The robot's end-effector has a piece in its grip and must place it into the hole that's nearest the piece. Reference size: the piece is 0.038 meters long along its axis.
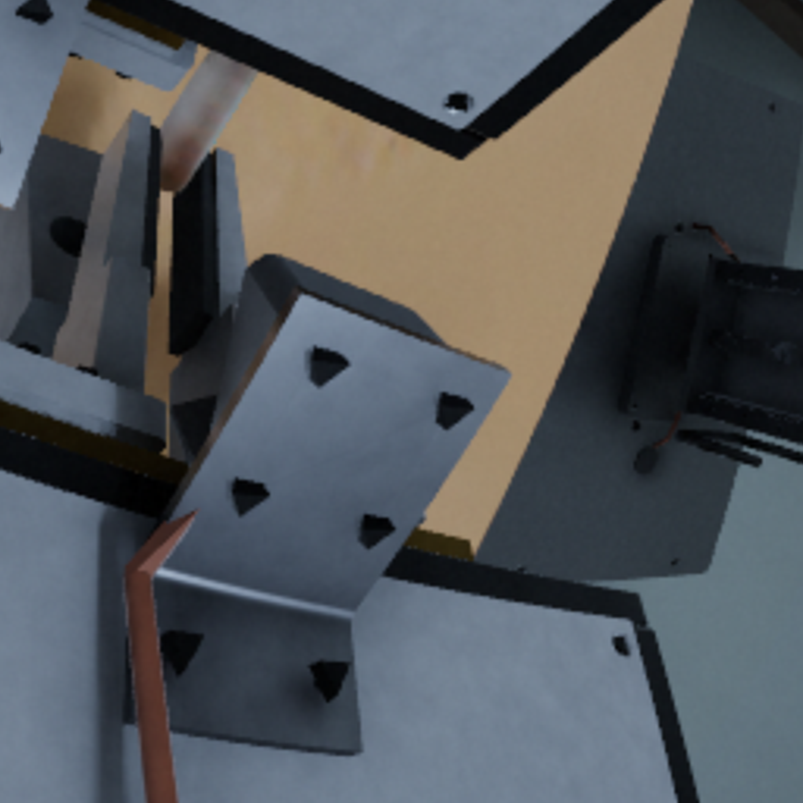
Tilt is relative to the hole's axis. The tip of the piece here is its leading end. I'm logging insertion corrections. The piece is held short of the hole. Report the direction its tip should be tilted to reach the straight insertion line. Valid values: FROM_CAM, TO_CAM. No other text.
FROM_CAM
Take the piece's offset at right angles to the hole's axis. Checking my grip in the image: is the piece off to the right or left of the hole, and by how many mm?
Right, 9 mm
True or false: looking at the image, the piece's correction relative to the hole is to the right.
False
